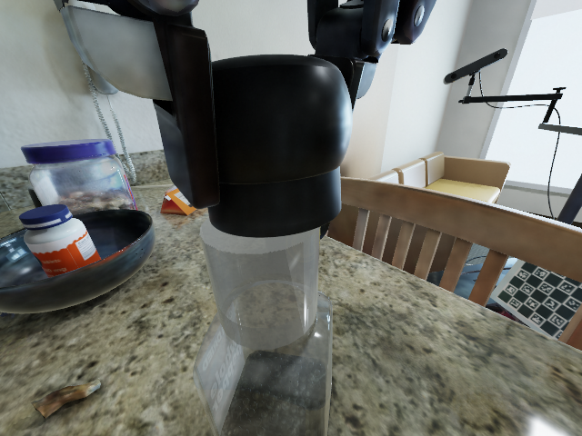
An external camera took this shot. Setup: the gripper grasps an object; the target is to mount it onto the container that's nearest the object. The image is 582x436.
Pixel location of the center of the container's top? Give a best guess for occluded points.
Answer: (261, 220)

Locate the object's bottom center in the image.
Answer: (276, 207)

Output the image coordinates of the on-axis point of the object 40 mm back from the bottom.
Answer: (263, 85)

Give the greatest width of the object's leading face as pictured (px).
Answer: 132 px

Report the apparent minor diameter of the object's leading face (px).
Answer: 47 px

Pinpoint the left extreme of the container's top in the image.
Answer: (200, 225)

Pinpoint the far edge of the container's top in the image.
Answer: (260, 200)

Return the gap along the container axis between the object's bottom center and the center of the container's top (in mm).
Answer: 2.8 mm

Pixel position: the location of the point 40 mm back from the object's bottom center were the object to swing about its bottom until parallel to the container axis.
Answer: (268, 84)

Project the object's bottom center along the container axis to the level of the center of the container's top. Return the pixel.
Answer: (276, 214)

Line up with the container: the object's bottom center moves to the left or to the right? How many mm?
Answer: Left, 5.9 mm

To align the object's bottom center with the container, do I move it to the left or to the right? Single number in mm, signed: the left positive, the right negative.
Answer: 5.9

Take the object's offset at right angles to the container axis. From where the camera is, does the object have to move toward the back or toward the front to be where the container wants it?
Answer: front

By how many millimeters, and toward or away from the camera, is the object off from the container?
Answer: 4.3 mm away from the camera.

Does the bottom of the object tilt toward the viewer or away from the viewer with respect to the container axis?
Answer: Toward

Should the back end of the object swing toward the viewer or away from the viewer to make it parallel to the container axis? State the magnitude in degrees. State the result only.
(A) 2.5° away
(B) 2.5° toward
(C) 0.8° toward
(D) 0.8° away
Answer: B
